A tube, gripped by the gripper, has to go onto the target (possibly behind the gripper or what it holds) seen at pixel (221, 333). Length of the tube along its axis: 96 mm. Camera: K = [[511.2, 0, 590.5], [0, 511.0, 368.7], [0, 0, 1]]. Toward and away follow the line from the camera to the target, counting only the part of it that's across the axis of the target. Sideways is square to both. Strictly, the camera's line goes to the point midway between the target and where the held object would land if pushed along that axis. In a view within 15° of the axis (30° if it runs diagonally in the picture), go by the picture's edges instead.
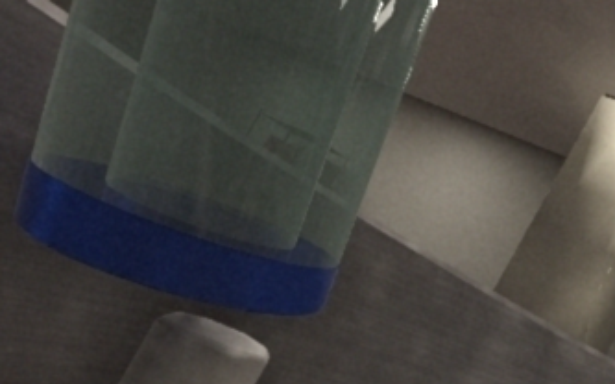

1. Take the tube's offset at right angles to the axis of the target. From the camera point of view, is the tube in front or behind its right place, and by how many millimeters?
In front, 3 mm

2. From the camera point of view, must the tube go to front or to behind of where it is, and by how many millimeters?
To behind, 3 mm

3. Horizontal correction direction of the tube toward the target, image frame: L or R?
R

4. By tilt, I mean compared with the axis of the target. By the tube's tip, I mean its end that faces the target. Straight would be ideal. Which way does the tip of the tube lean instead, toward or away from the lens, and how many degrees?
Away from the lens, 7°

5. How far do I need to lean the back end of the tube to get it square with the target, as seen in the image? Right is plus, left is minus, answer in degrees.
9°

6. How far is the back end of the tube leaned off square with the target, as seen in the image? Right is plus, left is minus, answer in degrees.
-9°
